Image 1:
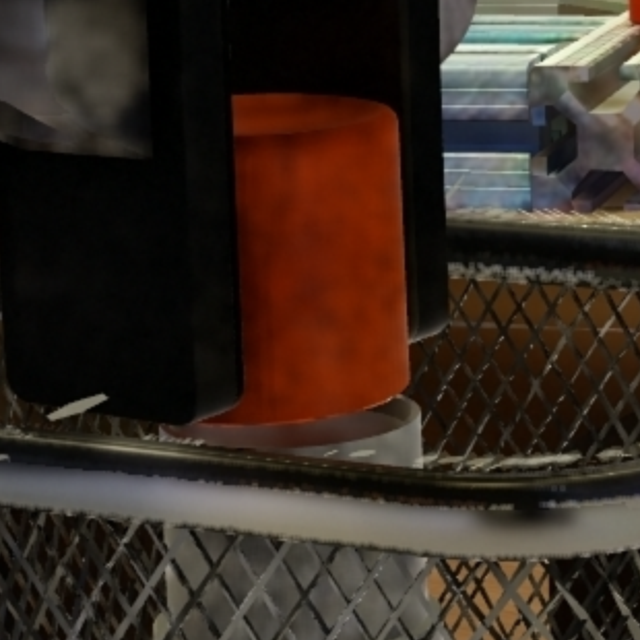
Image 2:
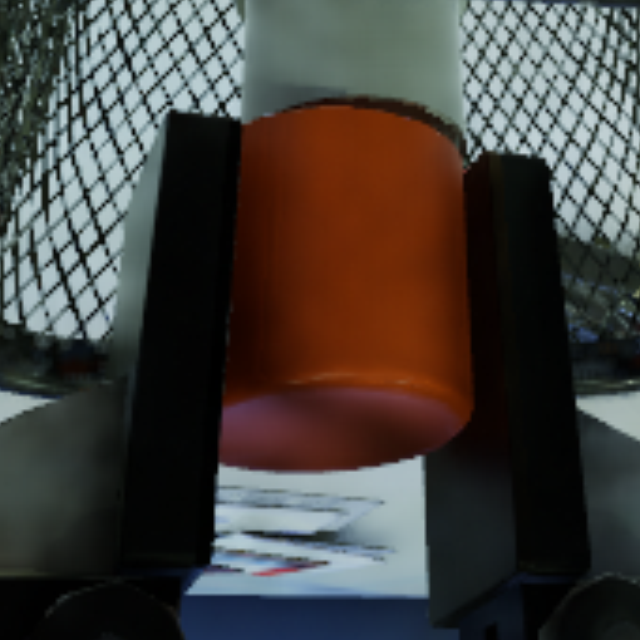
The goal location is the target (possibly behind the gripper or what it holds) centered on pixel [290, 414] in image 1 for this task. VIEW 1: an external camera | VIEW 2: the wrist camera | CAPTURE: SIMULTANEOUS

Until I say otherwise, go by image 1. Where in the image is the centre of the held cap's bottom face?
(258, 387)
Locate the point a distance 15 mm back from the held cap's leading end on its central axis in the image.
(251, 225)
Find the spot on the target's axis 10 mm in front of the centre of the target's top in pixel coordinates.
(285, 308)
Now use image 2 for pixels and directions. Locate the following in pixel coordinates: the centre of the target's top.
(353, 153)
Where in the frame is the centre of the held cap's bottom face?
(329, 172)
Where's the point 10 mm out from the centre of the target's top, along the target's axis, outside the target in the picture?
(353, 244)
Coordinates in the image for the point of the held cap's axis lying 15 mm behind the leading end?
(326, 318)
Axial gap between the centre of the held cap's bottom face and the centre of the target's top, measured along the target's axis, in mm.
3.1 mm
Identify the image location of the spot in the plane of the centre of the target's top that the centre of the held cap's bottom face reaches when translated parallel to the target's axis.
(329, 145)
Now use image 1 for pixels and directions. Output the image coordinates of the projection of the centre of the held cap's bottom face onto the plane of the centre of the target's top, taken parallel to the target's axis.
(260, 420)
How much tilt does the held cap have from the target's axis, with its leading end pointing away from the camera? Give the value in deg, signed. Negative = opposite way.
1
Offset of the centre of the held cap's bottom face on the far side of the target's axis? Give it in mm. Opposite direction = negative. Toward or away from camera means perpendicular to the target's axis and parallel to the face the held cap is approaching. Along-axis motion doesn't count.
-1.6
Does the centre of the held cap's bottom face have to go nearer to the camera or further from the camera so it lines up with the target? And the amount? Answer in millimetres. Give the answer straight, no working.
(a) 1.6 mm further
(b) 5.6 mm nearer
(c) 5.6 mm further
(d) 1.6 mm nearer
a
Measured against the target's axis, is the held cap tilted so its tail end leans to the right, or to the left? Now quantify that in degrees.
0°
